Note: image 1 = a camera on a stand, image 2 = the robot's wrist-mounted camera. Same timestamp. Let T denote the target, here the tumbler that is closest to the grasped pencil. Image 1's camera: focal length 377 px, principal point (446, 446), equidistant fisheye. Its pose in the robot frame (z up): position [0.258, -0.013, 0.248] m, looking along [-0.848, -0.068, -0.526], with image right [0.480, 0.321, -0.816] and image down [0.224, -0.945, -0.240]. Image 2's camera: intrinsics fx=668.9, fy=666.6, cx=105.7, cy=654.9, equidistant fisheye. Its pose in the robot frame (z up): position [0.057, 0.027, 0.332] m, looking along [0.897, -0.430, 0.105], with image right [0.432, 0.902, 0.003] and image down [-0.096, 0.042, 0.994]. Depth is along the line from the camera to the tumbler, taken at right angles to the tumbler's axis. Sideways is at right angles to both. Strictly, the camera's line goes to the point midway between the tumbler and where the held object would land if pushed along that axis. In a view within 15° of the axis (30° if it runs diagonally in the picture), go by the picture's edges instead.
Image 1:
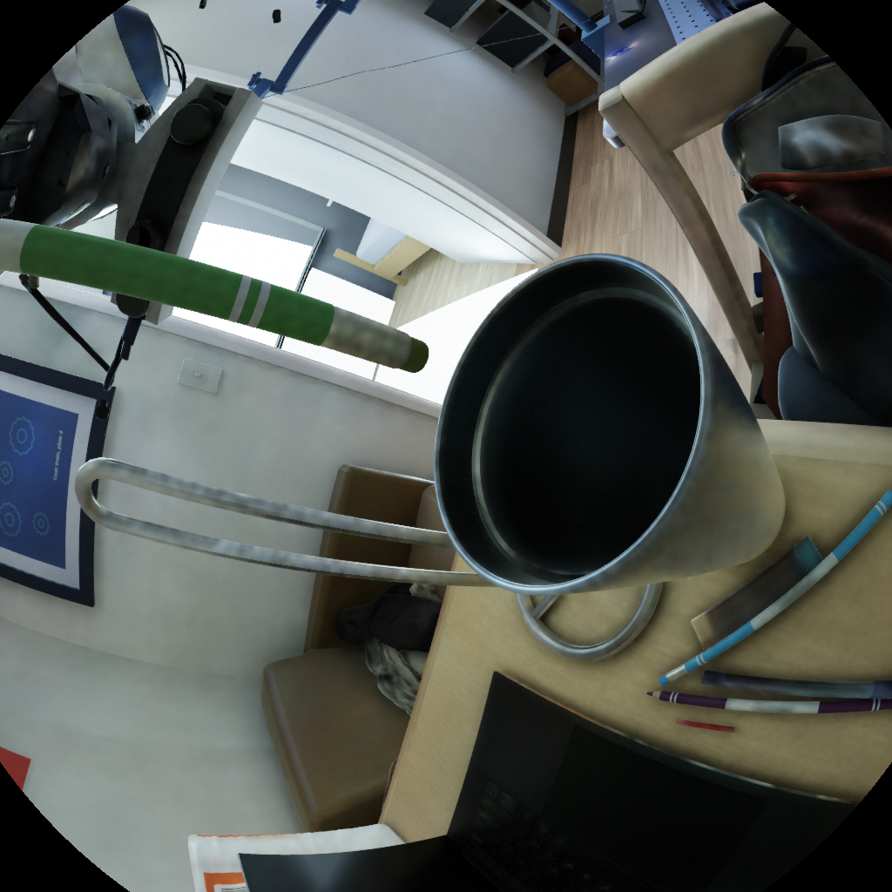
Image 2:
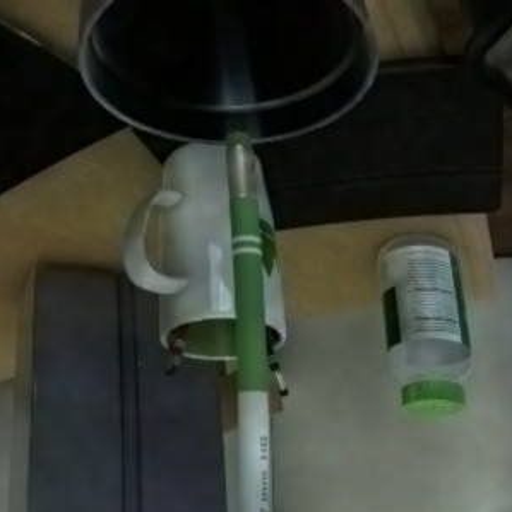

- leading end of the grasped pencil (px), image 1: (421, 358)
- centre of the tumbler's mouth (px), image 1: (532, 407)
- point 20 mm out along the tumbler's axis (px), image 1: (460, 375)
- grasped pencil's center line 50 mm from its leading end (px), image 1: (135, 271)
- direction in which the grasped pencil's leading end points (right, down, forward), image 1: [0.74, 0.15, 0.65]
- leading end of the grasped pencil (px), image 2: (238, 135)
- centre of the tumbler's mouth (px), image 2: (229, 65)
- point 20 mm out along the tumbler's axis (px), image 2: (235, 116)
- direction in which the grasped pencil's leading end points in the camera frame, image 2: [-0.03, -0.96, -0.27]
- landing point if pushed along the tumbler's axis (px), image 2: (229, 61)
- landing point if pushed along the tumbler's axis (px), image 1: (529, 404)
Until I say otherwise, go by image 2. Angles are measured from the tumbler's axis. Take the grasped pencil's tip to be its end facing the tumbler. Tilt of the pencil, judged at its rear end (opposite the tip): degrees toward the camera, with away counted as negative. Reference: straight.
-9.8°
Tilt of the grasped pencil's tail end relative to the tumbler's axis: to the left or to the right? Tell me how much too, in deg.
left, 0.9 deg
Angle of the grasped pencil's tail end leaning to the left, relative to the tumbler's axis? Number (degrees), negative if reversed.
0.9
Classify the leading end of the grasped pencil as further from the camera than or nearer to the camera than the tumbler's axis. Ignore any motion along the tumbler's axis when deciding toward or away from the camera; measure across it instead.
nearer
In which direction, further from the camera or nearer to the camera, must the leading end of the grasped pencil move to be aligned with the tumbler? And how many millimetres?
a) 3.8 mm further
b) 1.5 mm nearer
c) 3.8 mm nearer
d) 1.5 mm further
d
